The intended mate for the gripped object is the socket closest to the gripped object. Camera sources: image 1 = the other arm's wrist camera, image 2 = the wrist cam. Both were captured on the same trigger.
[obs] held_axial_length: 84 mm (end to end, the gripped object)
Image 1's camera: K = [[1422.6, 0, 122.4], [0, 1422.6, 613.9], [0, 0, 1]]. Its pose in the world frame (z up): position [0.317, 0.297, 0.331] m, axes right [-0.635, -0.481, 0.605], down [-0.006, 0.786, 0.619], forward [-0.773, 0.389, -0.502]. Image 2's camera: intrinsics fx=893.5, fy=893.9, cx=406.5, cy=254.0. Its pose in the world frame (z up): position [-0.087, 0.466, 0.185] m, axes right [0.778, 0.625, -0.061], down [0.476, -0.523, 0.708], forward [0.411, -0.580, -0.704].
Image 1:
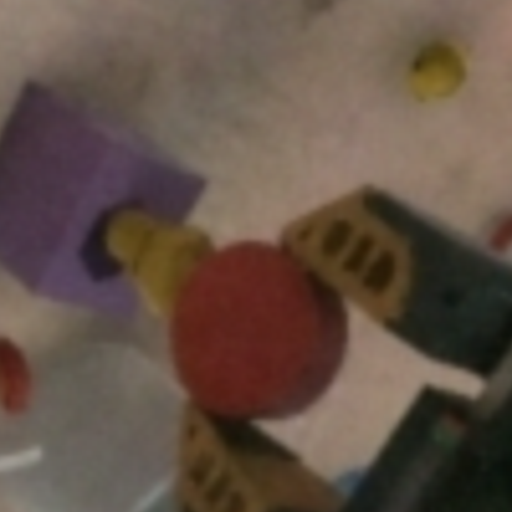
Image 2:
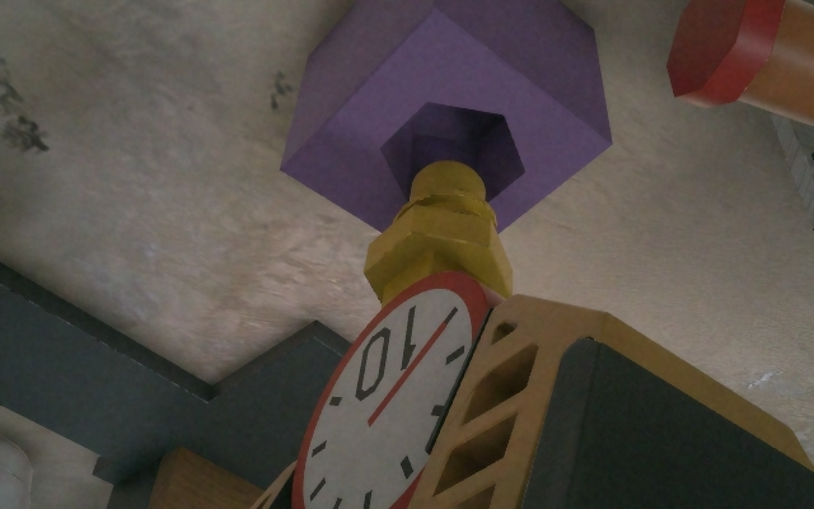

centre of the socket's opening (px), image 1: (117, 240)
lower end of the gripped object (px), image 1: (122, 229)
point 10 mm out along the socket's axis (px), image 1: (137, 256)
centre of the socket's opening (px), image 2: (453, 160)
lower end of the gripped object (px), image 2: (449, 185)
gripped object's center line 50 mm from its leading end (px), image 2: (427, 377)
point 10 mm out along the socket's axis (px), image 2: (451, 192)
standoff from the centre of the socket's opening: 2.0 mm
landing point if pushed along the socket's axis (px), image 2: (449, 178)
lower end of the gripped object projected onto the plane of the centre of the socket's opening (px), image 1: (118, 226)
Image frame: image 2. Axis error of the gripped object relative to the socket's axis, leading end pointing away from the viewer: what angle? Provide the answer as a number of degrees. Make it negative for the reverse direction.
1
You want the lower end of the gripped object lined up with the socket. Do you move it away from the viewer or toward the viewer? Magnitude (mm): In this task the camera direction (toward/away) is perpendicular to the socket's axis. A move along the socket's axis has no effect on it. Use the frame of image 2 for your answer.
toward, 5.0 mm
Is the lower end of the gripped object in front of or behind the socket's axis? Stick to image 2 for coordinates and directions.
behind
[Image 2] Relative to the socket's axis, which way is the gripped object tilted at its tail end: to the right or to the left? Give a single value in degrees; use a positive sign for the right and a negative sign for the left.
-2
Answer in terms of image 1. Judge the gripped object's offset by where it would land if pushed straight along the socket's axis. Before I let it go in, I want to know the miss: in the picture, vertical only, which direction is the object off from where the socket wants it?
Up
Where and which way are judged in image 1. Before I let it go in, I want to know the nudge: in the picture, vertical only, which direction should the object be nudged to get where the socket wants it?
Down
